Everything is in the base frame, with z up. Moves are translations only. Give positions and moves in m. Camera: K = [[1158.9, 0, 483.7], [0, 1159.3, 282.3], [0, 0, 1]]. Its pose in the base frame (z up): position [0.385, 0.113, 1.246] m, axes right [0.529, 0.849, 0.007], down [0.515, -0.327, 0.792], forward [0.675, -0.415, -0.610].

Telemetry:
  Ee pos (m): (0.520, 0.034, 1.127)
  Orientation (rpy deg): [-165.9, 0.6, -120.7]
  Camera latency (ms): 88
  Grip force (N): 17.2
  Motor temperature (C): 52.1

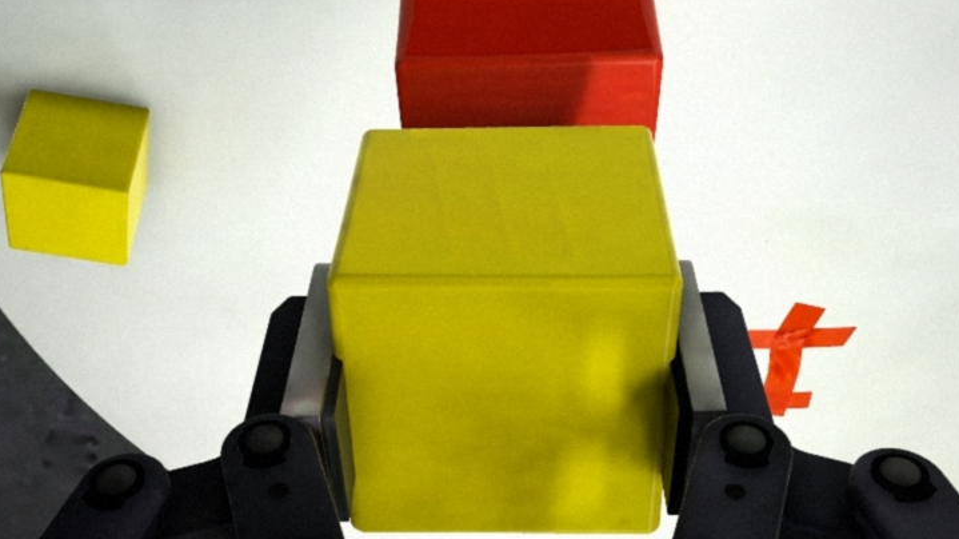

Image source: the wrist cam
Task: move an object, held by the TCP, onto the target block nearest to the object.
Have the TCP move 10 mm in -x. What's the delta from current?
(-0.010, 0.000, 0.000)
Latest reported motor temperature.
52.1 C
